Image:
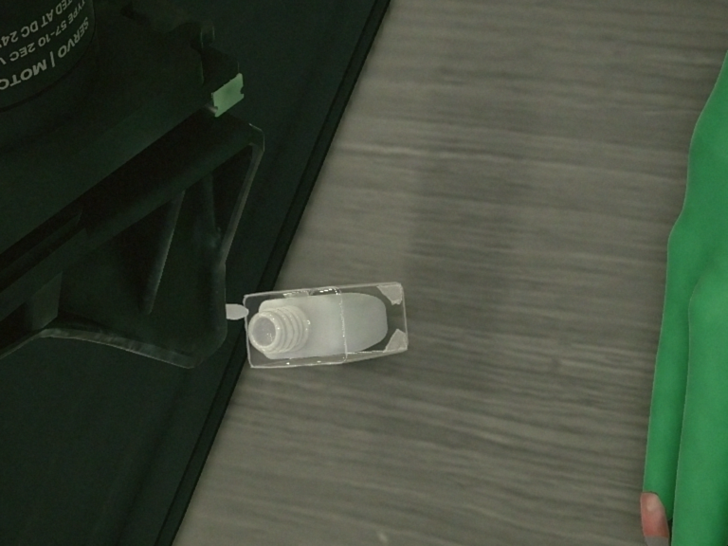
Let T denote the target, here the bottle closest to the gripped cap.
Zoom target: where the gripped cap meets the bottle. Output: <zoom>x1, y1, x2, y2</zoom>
<zoom>200, 250, 320, 370</zoom>
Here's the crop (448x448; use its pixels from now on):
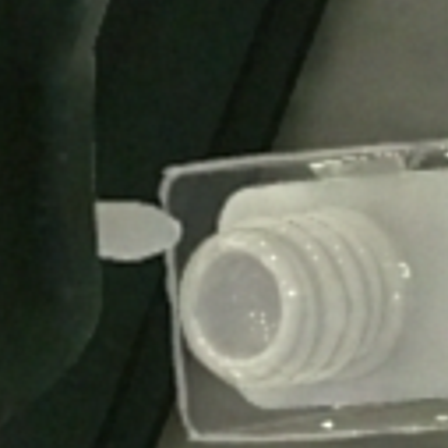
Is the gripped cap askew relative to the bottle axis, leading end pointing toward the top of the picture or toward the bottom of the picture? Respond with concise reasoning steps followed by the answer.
Leading end at [167, 233]
10 mm back along its center line: [81, 228]
If it were straight, that would be at [79, 243]
The difference has a component of 15.0 px toward the top of the picture
At about 14.83 px/mm, that's 15.0 / 14.83 = 1.0 mm
Its back end leans asin(1.0 / 10) = 6° that way, so its leading end points toward the bottom of the picture
Answer: Down
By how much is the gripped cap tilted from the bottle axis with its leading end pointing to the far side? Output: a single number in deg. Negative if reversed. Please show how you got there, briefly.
Leading end at [167, 233]
10 mm back along its center line: [81, 228]
If it were straight, that would be at [79, 243]
The difference has a component of 3.9 px to the near side
At about 11.69 px/mm, that's 3.9 / 11.69 = 0.3 mm
Its back end leans asin(0.3 / 10) = 2° that way, so its leading end points to the far side
Answer: 2
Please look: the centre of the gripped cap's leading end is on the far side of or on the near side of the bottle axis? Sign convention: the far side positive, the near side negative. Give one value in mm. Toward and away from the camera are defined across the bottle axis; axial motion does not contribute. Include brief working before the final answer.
Leading end at [167, 233], bottle at [236, 306]
Gap along the axis ≈ 0.6 mm
Pushed straight in, it lands at [172, 233]
Its miss has a component of 55.3 px to the far side
Scale that way ≈ 11.66 px/mm
Offset = 55.3 / 11.66 = 4.7 mm
Answer: 4.7
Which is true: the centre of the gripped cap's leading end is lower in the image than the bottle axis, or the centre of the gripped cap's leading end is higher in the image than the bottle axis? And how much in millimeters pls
5.5 mm higher
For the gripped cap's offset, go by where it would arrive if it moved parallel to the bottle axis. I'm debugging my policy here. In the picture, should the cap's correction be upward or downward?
Downward
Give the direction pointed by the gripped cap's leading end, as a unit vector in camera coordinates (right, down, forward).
[0.54, 0.05, 0.84]
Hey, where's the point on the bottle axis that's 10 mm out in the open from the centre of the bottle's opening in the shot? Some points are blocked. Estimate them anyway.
[149, 317]
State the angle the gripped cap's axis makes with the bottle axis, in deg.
6
